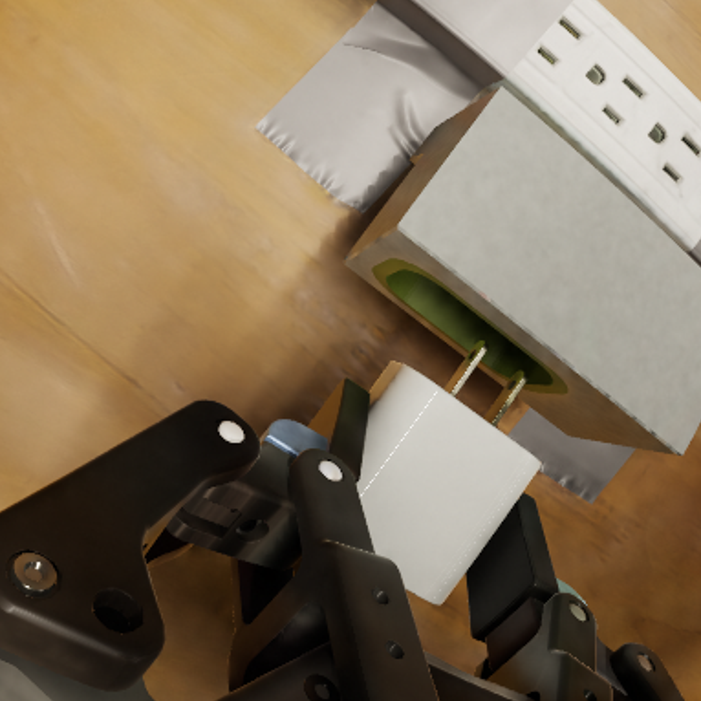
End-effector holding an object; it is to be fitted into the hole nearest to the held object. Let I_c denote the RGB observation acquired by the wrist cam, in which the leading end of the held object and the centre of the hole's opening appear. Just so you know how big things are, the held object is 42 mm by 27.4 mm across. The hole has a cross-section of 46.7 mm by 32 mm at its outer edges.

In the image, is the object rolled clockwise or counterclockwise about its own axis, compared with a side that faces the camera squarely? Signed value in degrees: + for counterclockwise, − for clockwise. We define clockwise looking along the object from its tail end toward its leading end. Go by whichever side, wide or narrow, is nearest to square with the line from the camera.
-20

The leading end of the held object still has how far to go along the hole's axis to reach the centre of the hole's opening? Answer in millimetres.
1.0 mm

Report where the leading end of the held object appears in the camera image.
(504, 357)

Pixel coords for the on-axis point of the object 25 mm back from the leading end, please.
(445, 442)

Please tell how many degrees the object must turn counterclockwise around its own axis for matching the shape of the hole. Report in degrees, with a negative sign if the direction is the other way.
0

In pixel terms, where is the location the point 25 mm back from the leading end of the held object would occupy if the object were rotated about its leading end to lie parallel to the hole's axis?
(447, 443)

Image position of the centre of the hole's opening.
(467, 330)

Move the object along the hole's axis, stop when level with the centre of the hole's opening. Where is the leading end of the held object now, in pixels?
(506, 353)

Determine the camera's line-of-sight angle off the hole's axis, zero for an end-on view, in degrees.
76

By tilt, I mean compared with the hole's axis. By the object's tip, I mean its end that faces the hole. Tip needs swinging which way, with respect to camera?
Away from the camera.

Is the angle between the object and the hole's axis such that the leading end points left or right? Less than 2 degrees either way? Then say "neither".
neither

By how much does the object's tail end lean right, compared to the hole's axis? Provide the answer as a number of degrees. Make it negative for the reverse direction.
-1

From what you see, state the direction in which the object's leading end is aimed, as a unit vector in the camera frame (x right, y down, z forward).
[0.58, -0.80, 0.16]
